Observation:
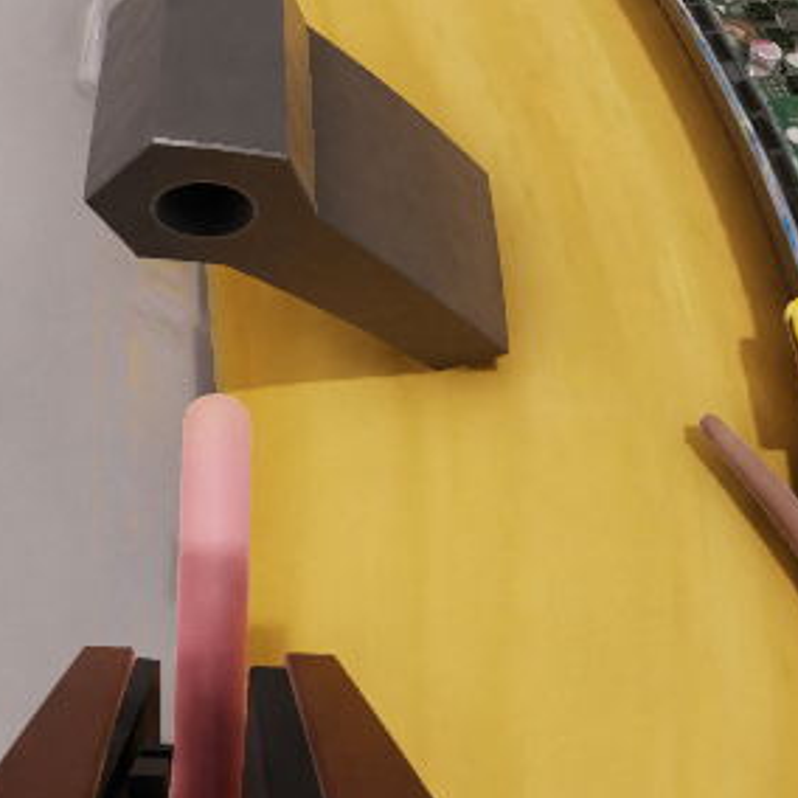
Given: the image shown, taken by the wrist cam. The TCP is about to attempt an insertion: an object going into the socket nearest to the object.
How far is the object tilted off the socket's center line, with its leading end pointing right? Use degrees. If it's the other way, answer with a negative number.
-1
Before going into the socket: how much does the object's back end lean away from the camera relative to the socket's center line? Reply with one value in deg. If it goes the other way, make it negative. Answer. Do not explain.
-1
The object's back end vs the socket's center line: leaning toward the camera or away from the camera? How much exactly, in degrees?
toward, 1 degree
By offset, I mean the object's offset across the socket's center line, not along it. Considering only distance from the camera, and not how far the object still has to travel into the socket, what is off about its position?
It is too close to the camera
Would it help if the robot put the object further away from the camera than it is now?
Yes
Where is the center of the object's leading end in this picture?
(217, 399)
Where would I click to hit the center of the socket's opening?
(204, 211)
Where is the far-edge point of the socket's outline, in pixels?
(203, 237)
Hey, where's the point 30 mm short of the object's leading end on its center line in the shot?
(210, 689)
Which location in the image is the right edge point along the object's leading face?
(248, 400)
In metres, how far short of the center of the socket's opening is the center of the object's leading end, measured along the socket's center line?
0.0274 m
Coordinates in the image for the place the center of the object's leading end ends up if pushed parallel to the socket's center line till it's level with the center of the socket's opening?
(224, 194)
